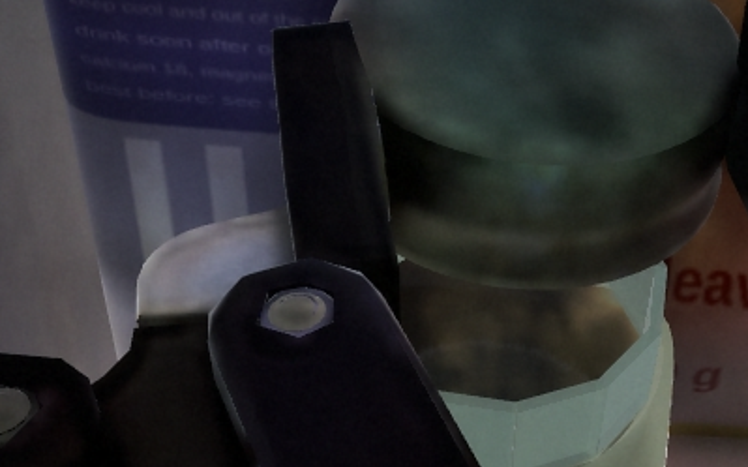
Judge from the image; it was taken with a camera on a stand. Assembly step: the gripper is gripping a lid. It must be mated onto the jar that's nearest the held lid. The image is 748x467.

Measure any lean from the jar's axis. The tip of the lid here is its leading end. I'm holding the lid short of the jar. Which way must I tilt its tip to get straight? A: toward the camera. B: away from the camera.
B
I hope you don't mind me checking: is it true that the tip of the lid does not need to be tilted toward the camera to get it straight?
Yes
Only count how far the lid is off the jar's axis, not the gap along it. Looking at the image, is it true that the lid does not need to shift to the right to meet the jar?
Yes
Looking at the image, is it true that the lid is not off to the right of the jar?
No
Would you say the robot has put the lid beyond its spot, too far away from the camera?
Yes
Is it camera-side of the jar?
No.
